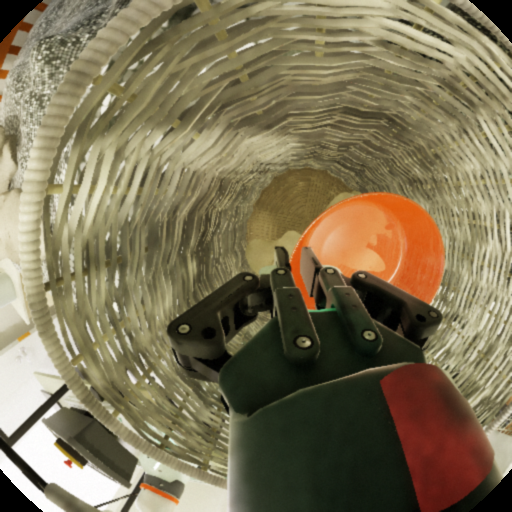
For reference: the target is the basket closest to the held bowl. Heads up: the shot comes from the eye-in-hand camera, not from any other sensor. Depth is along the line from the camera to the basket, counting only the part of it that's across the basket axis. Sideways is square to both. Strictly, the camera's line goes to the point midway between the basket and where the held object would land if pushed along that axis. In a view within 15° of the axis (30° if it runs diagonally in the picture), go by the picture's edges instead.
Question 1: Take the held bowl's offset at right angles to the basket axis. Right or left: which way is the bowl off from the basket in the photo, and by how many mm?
Right, 21.7 mm
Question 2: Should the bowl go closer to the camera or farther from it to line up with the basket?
Farther
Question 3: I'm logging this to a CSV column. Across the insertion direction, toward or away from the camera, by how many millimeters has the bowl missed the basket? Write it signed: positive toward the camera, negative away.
2.1
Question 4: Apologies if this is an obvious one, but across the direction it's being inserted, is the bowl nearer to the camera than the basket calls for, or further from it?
nearer
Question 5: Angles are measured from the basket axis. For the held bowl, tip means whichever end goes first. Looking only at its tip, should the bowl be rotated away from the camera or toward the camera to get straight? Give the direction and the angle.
Away from the camera, 6.6°
